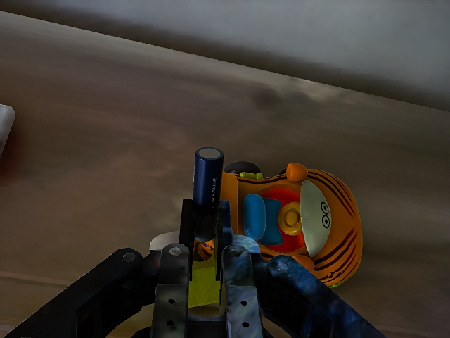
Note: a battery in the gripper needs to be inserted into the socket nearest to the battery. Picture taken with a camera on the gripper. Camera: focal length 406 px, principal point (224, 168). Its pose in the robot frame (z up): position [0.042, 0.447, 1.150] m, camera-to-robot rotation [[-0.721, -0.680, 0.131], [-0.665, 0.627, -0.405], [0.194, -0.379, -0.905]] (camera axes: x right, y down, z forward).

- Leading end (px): (203, 235)
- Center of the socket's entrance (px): (199, 251)
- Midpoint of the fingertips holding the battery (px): (204, 214)
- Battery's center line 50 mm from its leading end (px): (209, 153)
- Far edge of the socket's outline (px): (200, 241)
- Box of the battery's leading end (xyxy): [190, 227, 216, 243]
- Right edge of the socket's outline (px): (212, 252)
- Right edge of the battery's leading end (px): (216, 235)
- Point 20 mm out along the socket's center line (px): (201, 228)
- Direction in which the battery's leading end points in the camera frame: [-0.09, 0.86, 0.50]
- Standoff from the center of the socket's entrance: 25.8 mm
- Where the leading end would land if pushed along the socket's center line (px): (201, 265)
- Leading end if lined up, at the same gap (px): (201, 221)
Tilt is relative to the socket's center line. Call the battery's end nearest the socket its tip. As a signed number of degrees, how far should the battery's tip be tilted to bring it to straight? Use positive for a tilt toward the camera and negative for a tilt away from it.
-8°
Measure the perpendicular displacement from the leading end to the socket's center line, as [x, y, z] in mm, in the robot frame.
[6.6, -6.3, -5.2]
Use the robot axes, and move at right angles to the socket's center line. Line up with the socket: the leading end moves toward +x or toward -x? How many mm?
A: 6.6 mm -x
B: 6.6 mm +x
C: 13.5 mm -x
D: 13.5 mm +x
B
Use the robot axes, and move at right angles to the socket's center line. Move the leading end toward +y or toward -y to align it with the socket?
-y
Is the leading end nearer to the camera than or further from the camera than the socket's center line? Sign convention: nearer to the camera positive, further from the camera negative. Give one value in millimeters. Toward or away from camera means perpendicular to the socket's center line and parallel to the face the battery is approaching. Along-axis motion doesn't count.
+10.4
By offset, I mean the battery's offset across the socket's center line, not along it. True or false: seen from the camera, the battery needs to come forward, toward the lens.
False
